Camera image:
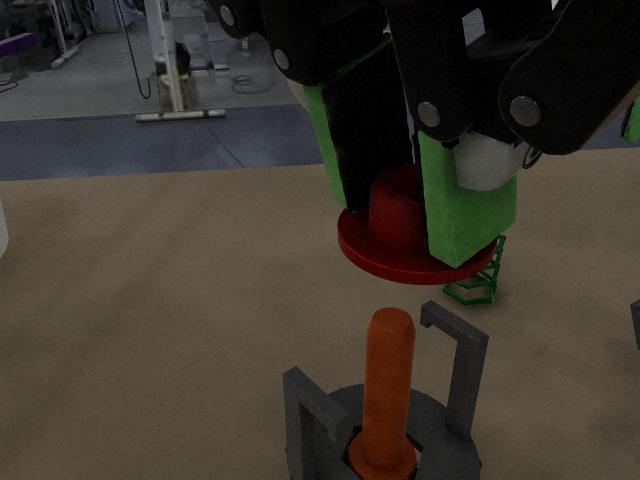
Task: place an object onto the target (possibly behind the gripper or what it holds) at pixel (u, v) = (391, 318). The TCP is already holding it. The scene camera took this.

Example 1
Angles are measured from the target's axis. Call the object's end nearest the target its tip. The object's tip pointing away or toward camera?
away

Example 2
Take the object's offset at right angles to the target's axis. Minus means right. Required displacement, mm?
4 mm

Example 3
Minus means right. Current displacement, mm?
-4 mm

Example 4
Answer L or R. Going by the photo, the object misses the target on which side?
R

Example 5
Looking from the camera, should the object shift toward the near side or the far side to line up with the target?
Near side
